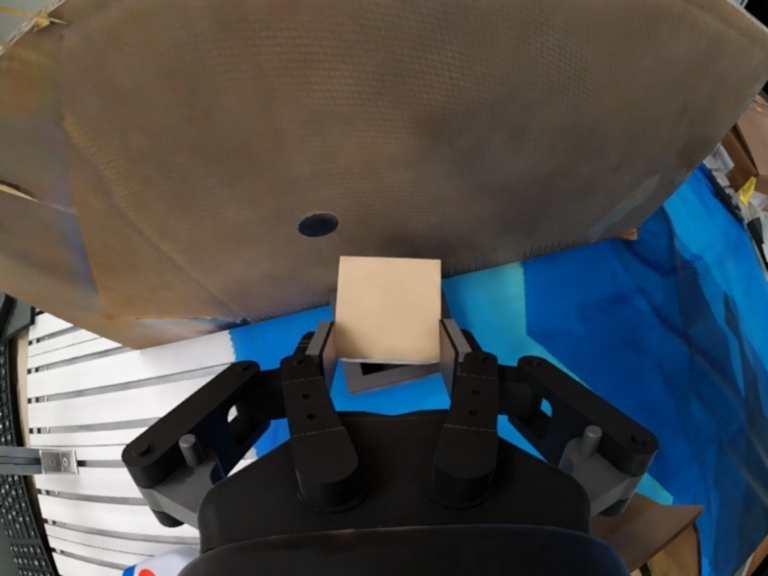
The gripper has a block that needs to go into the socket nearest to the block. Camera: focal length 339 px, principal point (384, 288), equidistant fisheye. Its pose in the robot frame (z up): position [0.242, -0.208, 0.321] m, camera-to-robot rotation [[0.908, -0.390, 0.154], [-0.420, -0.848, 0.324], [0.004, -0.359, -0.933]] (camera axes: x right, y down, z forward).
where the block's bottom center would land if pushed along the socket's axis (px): (387, 340)
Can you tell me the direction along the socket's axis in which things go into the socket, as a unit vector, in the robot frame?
[0.00, 0.00, -1.00]
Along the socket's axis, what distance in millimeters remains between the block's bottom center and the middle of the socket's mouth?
Can't tell exactly from nearly end-on: about 49 to 75 mm. A side view would help.
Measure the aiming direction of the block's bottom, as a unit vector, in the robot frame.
[0.06, 0.10, -0.99]
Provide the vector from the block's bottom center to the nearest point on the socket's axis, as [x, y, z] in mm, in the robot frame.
[2.0, 3.1, 0.0]
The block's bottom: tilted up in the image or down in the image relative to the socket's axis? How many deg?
up, 7°
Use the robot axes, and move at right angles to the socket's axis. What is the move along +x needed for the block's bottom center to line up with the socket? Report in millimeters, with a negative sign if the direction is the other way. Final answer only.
2.0
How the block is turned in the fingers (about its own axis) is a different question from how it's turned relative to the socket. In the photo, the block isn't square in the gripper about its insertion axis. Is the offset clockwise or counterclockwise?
Clockwise
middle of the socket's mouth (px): (387, 336)
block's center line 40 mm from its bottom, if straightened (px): (389, 301)
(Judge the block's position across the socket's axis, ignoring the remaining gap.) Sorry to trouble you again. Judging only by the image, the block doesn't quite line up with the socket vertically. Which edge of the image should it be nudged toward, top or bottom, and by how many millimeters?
Top, 3.6 mm
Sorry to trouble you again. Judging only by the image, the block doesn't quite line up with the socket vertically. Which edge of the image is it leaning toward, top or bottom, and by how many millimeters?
Bottom, 3.6 mm
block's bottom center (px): (388, 322)
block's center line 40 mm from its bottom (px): (388, 310)
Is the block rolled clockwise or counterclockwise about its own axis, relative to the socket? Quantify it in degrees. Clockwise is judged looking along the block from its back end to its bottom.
clockwise, 15°
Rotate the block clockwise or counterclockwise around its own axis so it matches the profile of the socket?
counterclockwise
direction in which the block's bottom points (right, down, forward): [0.01, 0.25, 0.97]
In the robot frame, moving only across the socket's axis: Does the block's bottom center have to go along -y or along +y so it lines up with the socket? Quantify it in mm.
+y, 3.1 mm
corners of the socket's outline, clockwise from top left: (348, 312), (411, 298), (428, 360), (362, 375)
